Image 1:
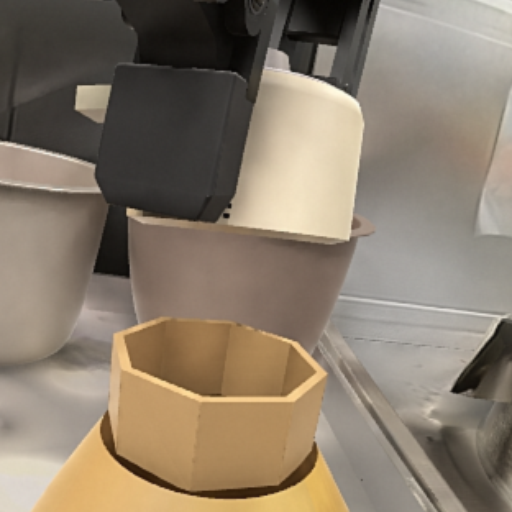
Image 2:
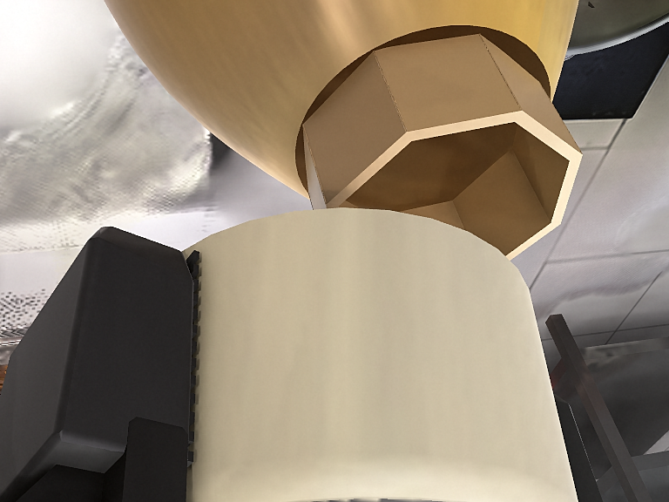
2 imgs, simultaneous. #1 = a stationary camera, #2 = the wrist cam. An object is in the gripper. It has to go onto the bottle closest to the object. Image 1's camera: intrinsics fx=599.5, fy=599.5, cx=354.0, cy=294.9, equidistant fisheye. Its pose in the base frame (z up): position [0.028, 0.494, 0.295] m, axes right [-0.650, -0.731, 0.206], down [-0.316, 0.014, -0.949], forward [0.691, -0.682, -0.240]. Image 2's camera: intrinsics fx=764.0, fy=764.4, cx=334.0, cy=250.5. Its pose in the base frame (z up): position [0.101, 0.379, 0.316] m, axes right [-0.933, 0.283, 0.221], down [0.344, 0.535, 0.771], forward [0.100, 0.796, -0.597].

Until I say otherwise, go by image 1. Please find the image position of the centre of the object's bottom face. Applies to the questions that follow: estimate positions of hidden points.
x=236, y=234
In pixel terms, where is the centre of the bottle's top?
x=218, y=354
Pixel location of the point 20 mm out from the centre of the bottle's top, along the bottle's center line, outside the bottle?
x=240, y=216
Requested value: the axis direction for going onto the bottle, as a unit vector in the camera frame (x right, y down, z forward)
[-0.21, 0.95, 0.24]
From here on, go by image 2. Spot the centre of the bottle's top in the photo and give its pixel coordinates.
x=452, y=215
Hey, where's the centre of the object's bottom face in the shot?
x=334, y=323
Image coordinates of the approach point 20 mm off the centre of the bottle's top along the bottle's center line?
x=514, y=364
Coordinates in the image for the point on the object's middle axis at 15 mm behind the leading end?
x=341, y=474
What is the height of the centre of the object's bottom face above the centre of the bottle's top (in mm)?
14.2 mm
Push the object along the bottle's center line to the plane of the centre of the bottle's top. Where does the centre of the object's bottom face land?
x=305, y=214
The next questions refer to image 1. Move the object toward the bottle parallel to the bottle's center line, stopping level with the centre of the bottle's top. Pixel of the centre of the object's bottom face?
x=223, y=316
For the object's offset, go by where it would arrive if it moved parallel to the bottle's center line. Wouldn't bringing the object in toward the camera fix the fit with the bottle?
Yes
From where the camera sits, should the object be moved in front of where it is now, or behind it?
in front
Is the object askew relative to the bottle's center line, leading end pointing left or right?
Right
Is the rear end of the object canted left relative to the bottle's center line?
Yes
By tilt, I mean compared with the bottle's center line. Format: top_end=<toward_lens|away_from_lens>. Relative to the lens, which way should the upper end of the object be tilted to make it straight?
top_end=toward_lens
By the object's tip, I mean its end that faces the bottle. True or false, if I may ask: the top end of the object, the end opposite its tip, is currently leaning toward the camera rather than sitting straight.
False
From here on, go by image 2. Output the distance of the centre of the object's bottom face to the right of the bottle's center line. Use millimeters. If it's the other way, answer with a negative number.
-15.3
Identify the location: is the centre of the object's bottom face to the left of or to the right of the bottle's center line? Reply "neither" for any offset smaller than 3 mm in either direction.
Left
